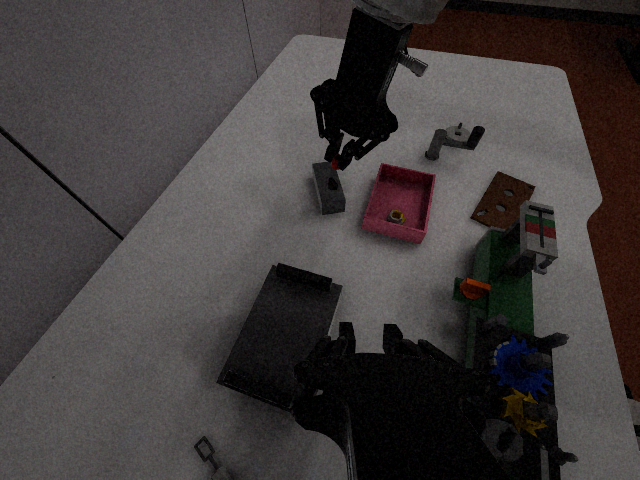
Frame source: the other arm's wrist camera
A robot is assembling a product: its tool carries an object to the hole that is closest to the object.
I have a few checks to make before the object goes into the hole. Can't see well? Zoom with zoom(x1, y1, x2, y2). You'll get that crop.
zoom(280, 100, 380, 200)
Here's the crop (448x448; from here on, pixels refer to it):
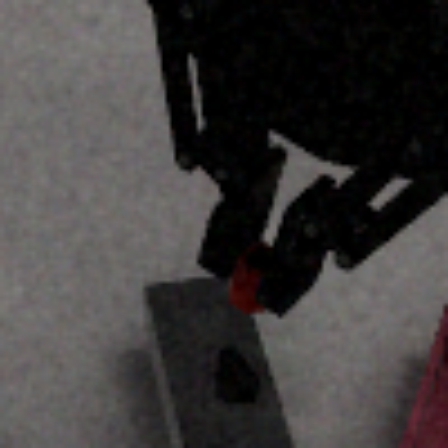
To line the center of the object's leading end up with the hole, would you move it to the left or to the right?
Left
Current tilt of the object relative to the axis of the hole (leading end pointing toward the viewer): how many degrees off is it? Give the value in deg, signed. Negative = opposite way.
-6
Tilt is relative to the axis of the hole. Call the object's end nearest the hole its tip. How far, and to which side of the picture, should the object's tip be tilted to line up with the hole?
8° to the right
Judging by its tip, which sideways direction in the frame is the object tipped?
Left
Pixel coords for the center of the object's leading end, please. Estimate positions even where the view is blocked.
(247, 282)
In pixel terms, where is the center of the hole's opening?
(234, 375)
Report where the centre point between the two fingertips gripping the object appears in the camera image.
(253, 280)
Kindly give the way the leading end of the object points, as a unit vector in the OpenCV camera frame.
[-0.13, 0.44, 0.89]
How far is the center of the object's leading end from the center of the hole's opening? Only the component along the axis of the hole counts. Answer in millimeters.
33.2 mm
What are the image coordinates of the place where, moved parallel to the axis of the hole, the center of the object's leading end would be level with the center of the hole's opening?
(243, 369)
